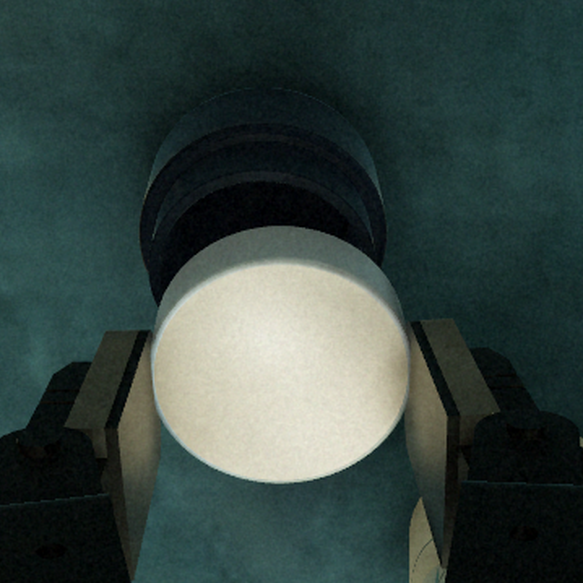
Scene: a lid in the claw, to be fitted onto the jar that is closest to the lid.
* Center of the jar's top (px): (262, 274)
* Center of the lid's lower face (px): (280, 340)
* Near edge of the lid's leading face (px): (280, 225)
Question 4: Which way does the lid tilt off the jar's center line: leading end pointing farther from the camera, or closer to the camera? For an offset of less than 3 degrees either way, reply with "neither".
Farther
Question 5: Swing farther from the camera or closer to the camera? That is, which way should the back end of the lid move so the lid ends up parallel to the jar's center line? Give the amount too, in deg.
4 degrees farther
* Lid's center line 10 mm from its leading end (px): (281, 372)
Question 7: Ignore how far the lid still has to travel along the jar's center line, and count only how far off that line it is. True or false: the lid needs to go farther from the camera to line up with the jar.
False
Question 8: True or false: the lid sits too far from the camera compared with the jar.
True
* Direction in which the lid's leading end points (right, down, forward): [-0.02, -0.32, 0.95]
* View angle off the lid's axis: 30 degrees
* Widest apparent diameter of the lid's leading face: 249 px
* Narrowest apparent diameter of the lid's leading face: 216 px
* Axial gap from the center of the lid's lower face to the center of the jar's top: 2.5 mm
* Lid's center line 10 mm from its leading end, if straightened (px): (280, 376)
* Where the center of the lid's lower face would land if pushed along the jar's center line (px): (279, 331)
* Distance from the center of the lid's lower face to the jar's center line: 11.1 mm
